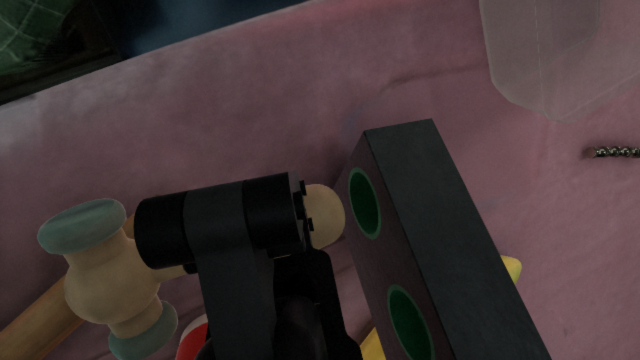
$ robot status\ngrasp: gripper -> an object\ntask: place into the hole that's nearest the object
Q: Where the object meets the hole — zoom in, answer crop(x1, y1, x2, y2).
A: crop(120, 30, 450, 360)
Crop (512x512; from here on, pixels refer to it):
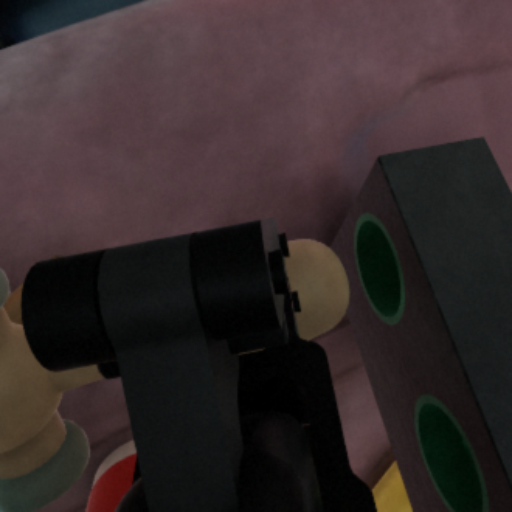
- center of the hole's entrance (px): [377, 268]
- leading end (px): [342, 275]
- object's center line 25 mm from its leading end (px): [272, 297]
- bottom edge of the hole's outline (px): [389, 317]
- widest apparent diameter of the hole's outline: 99 px
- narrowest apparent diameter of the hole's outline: 37 px
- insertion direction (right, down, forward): [0.94, -0.20, 0.27]
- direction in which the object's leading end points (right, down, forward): [0.94, -0.28, 0.21]
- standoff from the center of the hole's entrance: 12.5 mm
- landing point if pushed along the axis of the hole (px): [376, 266]
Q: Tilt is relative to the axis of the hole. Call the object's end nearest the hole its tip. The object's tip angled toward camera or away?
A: toward
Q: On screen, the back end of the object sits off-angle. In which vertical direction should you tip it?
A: Up
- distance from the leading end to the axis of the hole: 0.7 mm
